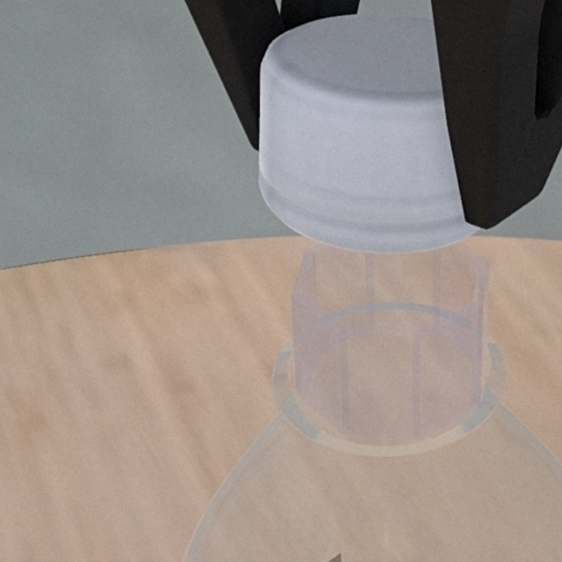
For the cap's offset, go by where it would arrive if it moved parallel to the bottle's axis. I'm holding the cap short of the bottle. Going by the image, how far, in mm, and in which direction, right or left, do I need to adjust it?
1.4 mm, right

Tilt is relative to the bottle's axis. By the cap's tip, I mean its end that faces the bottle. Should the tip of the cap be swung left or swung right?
It should be swung right.

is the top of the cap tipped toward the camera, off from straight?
no

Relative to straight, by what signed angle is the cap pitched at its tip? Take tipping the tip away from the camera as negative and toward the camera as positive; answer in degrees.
+5°

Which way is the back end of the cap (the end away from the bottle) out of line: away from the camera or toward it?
Away from the camera

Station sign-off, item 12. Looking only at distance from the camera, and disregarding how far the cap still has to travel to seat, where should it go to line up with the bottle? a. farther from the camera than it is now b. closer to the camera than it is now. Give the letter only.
b

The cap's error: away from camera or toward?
Away from the camera.

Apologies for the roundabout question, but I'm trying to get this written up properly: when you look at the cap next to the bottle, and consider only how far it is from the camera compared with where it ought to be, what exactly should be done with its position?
Move it closer to the camera
